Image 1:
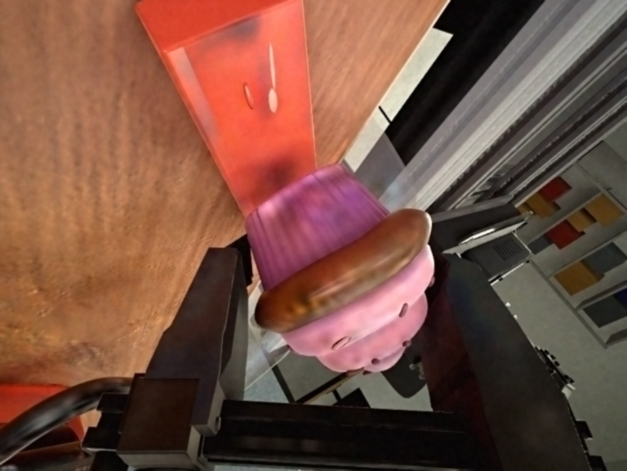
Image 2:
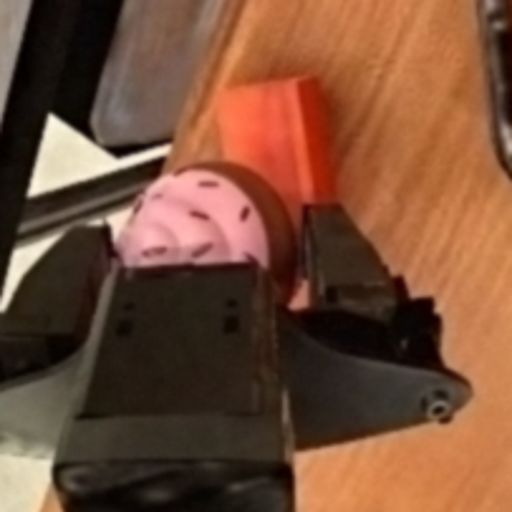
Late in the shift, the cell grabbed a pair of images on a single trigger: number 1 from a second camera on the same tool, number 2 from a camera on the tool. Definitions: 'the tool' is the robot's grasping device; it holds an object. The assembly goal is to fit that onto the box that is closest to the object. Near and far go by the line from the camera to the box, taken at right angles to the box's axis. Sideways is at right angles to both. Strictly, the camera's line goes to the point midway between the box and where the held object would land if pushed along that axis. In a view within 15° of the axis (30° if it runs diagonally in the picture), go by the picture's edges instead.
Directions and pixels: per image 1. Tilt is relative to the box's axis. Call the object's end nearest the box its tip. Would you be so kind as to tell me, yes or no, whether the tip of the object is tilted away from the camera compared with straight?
No
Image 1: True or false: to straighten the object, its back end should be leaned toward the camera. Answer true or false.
true
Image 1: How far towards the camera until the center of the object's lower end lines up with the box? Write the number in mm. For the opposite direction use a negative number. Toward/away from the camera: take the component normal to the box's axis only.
-2.5
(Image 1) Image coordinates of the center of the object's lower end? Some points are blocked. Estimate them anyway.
(290, 192)
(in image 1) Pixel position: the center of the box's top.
(274, 168)
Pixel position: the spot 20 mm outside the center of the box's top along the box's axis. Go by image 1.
(308, 222)
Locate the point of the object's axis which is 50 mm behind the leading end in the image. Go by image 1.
(386, 349)
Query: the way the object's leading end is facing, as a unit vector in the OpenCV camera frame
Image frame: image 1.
[-0.52, -0.85, 0.00]
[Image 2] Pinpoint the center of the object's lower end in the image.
(262, 263)
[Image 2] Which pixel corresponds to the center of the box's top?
(278, 243)
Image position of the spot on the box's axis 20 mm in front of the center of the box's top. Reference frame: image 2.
(243, 264)
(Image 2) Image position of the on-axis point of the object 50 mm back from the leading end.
(140, 247)
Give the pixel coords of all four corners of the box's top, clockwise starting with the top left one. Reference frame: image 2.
(211, 92), (296, 80), (343, 390), (260, 384)
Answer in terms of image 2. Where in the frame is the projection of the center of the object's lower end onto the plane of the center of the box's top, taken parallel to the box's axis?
(280, 252)
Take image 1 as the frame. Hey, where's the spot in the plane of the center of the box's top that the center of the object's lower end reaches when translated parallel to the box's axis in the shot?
(273, 164)
